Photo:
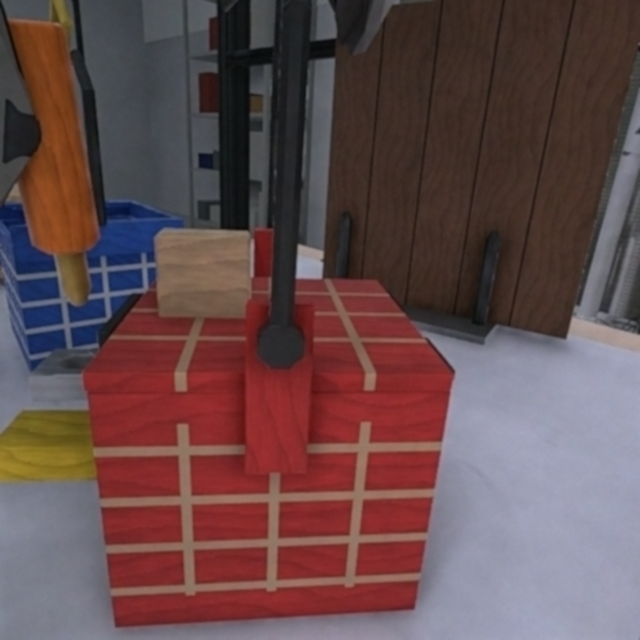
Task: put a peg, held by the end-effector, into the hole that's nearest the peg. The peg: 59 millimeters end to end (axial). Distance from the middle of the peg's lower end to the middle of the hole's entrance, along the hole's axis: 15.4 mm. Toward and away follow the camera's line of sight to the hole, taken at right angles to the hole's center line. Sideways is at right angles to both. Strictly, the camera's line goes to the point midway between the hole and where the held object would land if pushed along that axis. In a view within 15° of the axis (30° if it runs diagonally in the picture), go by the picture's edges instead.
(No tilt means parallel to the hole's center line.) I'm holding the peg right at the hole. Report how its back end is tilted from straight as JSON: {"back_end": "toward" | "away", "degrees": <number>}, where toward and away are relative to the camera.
{"back_end": "toward", "degrees": 8}
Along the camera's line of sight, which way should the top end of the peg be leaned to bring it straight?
Away from the camera
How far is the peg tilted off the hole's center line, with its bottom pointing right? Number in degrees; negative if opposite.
+4
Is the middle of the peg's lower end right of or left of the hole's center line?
Right
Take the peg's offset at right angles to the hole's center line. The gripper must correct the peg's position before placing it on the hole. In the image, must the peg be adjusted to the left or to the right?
To the left
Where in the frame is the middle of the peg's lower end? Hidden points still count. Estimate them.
[79, 303]
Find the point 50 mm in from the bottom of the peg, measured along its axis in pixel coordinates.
[33, 74]
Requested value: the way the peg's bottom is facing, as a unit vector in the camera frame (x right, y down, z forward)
[-0.06, 0.87, 0.48]
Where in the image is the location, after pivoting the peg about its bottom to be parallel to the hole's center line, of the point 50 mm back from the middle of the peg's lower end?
[53, 76]
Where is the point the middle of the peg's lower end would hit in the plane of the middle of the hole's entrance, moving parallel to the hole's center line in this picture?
[86, 360]
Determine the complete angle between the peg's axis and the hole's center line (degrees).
9 degrees
